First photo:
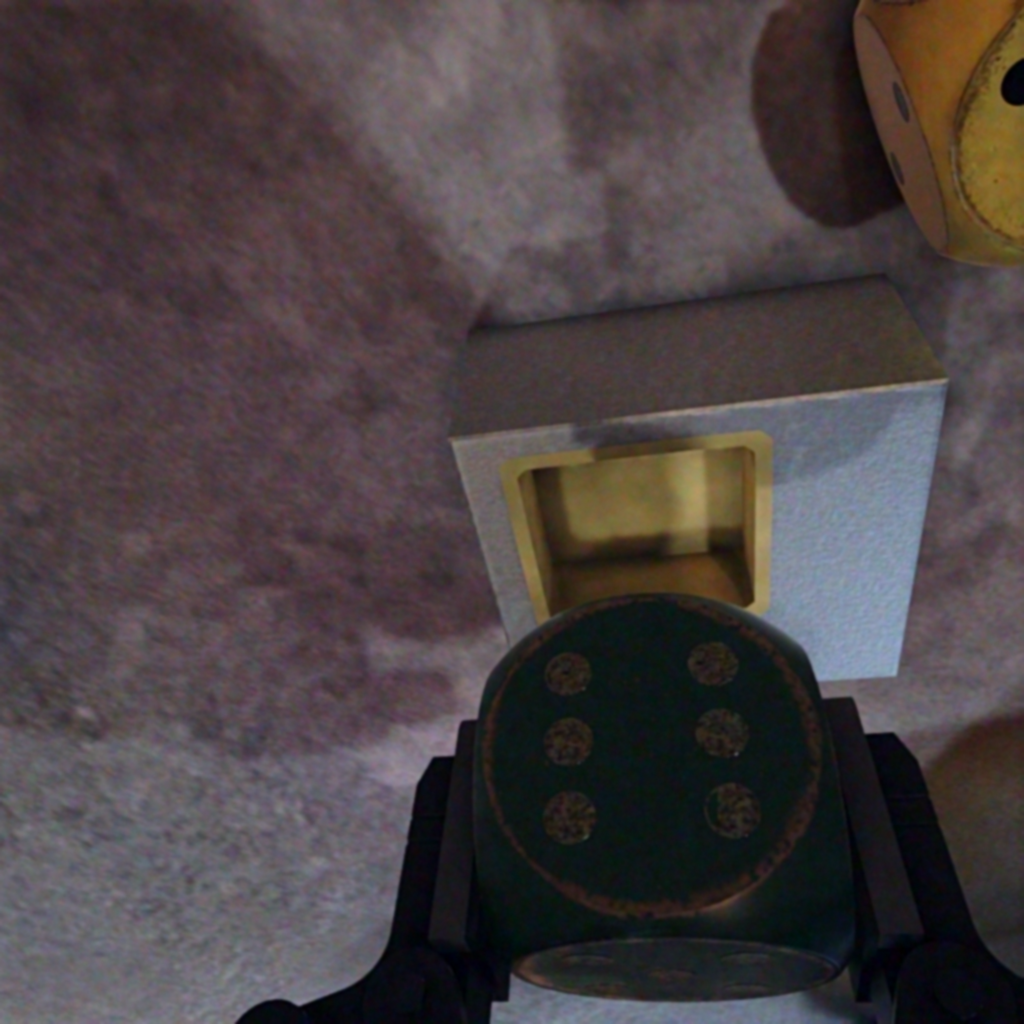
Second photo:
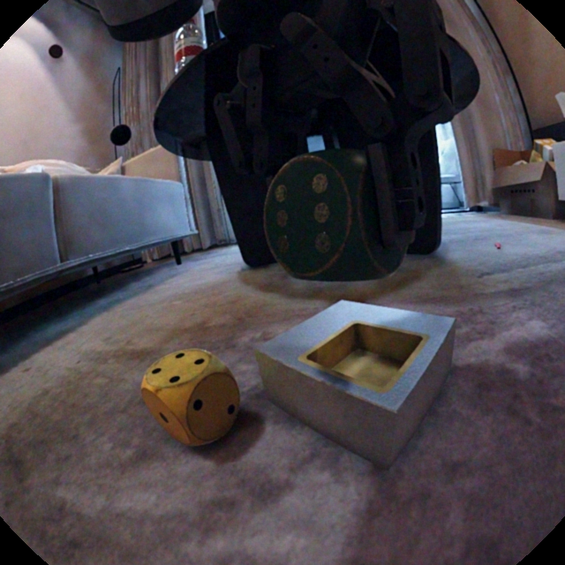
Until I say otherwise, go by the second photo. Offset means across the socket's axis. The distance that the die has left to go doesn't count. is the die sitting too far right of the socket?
no
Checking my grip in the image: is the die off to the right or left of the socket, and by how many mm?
Left, 10 mm
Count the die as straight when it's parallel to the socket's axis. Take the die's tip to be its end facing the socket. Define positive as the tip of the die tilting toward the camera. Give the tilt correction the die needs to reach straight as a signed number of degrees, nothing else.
-8
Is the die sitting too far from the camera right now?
No
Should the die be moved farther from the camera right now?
Yes
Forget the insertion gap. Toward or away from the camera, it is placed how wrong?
Too much toward the camera
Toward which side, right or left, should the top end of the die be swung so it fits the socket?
left
